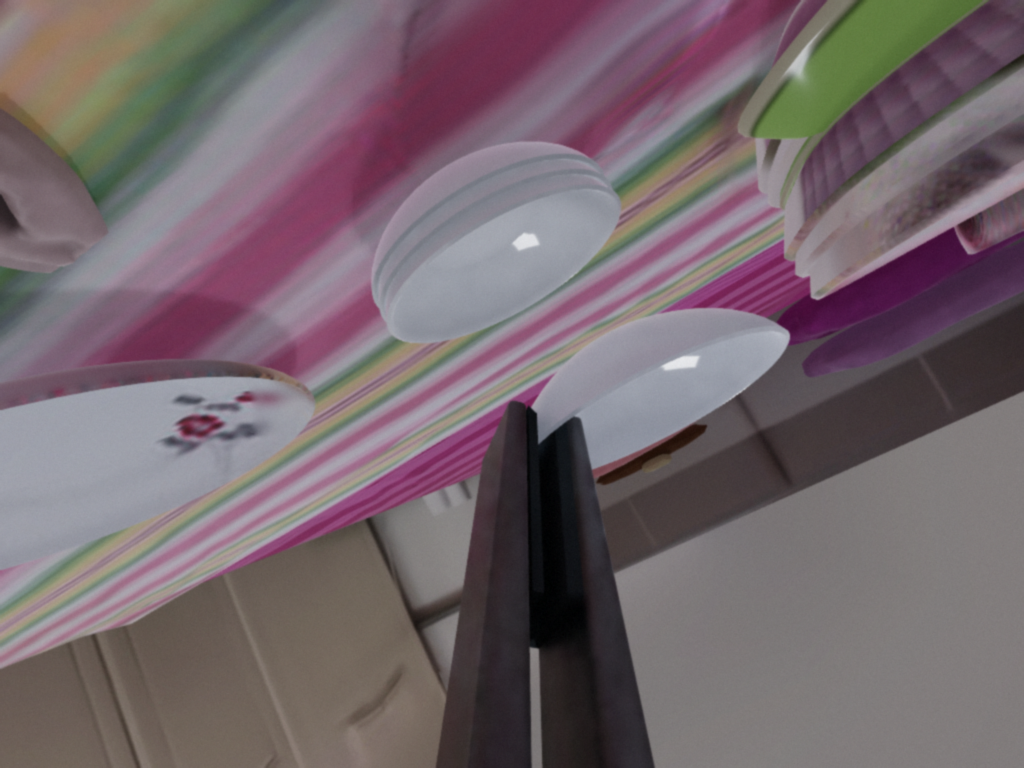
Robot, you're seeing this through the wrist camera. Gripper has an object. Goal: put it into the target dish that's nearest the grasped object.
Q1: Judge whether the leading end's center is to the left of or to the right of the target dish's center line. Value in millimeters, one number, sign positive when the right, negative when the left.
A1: +16.0

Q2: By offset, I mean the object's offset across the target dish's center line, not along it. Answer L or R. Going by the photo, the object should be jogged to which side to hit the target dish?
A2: L

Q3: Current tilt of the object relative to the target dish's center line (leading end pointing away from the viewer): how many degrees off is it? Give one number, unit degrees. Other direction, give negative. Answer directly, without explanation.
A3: +13

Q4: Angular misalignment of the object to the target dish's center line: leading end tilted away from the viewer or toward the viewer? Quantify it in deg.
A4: 13° away

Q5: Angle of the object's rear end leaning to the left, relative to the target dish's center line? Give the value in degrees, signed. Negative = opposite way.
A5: +1
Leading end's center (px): (616, 358)
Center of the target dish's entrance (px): (507, 276)
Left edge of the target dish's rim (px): (406, 338)
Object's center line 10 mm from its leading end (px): (633, 387)
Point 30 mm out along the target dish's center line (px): (554, 361)
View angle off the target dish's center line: 70°
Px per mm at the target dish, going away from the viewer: 1.2
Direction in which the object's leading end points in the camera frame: [-0.39, -0.84, 0.38]
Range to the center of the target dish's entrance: 15.8 cm
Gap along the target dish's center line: 38.2 mm
